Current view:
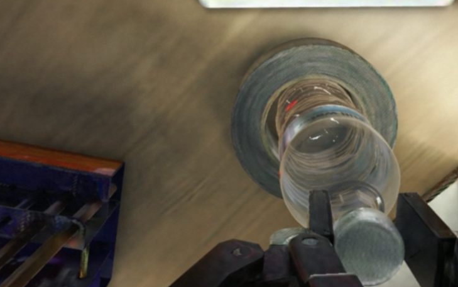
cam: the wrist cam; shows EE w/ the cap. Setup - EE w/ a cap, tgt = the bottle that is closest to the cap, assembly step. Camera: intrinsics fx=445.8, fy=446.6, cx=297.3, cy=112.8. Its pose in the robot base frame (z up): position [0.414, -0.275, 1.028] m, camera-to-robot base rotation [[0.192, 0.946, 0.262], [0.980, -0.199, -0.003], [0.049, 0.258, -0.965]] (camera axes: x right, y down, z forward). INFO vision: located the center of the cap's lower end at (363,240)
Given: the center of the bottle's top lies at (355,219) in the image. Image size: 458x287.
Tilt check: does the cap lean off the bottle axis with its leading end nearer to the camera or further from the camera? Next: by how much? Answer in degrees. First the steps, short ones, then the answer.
Leading end at (363,240)
10 mm back along its center line: (369,254)
If it were straight, that would be at (368,255)
The difference has a component of 0.9 px nearer to the camera
At about 2.52 px/mm, that's 0.9 / 2.52 = 0.4 mm
Its back end leans asin(0.4 / 10) = 2° that way, so its leading end points further from the camera
Final answer: 2° further
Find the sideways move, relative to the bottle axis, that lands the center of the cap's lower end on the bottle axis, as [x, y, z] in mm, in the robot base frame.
[6.2, 0.6, 0.0]
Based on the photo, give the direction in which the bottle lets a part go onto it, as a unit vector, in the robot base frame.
[0.00, 0.00, -1.00]
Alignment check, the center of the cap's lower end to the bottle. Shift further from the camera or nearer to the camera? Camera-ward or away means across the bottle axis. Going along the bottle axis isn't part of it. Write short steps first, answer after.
Leading end at (363,240), bottle at (355,219)
Gap along the axis ≈ 26.5 mm
Pushed straight on, it lands at (351,207)
Its miss has a component of 13.0 px nearer to the camera
Scale that way ≈ 2.11 px/mm
Offset = 13.0 / 2.11 = 6.2 mm
Final answer: Further
